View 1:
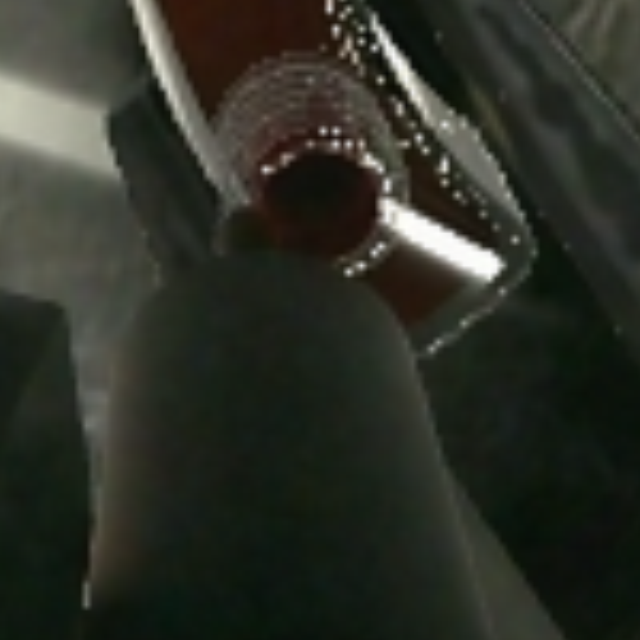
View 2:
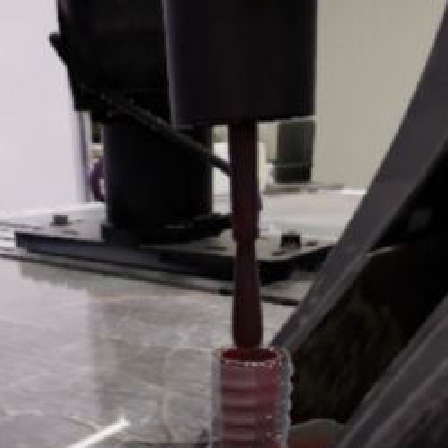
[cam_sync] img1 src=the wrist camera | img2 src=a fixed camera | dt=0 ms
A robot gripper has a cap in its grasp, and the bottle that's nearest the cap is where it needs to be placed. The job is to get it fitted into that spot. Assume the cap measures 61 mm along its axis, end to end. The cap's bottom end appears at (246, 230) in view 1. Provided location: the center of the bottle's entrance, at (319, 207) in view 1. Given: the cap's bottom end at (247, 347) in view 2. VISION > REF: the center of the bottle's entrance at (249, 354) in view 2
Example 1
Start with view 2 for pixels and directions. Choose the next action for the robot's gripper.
Swing the cap's rear end 4 degrees to the right, pivoting on its leading end. Shift the cap 0.005 m away from the viewer. Then slide it straight in.
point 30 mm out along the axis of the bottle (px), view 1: (362, 434)
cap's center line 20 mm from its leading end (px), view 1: (257, 354)
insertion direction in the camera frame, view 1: [-0.07, -0.42, 0.91]
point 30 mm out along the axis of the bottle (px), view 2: (260, 96)
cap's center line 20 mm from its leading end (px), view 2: (243, 172)
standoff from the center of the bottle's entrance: 0.003 m
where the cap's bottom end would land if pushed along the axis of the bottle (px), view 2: (247, 366)
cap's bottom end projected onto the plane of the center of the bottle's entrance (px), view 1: (245, 215)
